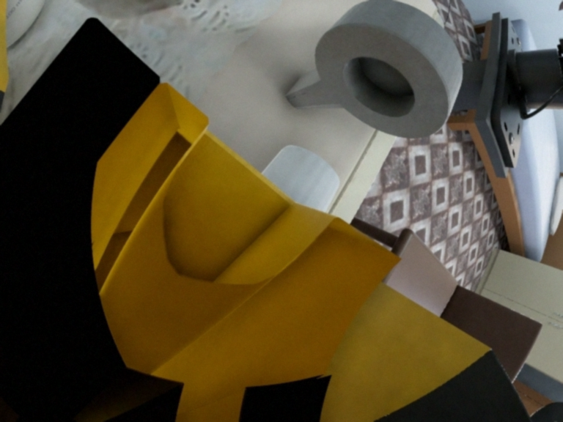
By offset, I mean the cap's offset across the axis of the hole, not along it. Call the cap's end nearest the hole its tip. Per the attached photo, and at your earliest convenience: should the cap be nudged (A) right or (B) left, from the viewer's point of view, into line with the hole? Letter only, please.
A
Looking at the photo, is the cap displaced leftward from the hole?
Yes
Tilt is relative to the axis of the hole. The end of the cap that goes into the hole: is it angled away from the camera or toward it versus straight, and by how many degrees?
Away from the camera, 5°
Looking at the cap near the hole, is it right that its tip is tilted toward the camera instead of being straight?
No
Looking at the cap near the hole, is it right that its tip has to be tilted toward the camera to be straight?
Yes
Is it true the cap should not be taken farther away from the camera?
Yes
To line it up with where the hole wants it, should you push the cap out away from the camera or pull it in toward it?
Pull in
